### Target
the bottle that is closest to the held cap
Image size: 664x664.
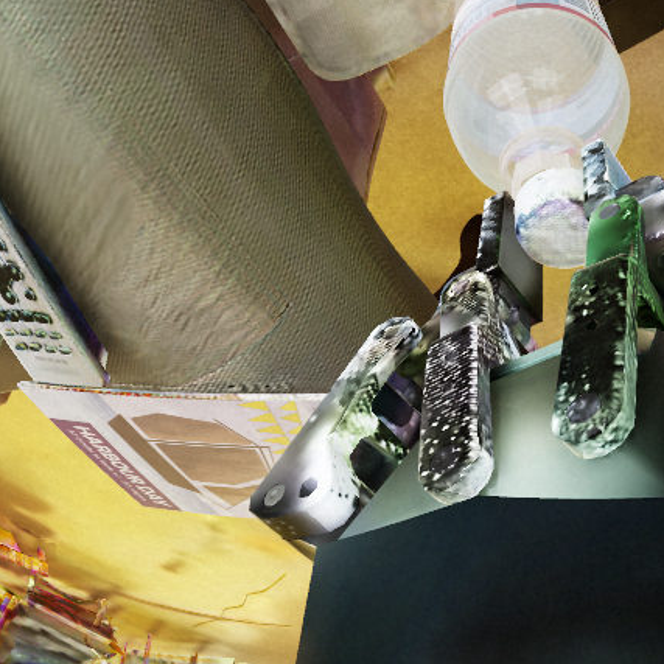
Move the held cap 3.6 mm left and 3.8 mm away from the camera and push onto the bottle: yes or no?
No. Tilt the held cap's rear end 2° right and 6° away from the camera, pivoting on its leading end. Then make that move, and guide it straight on.
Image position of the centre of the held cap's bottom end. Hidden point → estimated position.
[563, 208]
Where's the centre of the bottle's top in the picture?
[548, 194]
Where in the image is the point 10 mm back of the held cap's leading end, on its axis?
[565, 230]
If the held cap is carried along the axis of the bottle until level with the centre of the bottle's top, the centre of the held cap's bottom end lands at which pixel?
[559, 182]
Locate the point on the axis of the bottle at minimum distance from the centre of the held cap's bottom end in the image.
[552, 221]
